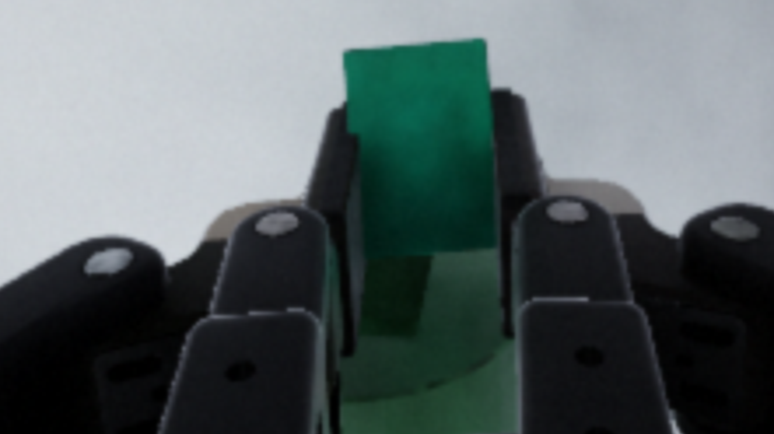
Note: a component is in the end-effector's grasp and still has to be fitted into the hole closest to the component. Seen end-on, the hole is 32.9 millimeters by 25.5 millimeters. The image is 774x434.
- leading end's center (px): [433, 233]
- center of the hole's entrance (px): [357, 278]
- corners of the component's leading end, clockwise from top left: [376, 221], [495, 211], [505, 248], [358, 261]
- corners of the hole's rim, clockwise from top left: [311, 230], [437, 236], [415, 338], [260, 328]
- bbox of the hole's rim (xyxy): [260, 230, 437, 338]
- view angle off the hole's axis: 59.1 degrees
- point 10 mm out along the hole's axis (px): [356, 227]
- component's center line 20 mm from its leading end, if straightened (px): [433, 124]
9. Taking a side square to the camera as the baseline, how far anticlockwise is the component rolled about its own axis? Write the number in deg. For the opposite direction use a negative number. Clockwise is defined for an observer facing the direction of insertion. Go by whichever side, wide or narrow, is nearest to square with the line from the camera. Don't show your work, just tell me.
-2.5
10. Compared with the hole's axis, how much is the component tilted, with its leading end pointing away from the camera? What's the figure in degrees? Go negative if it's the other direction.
-16.5
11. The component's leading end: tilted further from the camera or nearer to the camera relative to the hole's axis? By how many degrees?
16.5 degrees nearer
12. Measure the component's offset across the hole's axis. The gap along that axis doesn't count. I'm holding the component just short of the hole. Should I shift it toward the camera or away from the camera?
I should shift it away from the camera.
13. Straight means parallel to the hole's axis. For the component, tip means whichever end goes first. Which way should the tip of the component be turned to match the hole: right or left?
Left
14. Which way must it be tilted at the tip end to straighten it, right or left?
left
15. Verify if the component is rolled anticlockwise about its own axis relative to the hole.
yes
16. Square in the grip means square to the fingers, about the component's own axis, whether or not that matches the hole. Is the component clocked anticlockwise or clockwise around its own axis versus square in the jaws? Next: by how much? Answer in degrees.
0.8 degrees clockwise
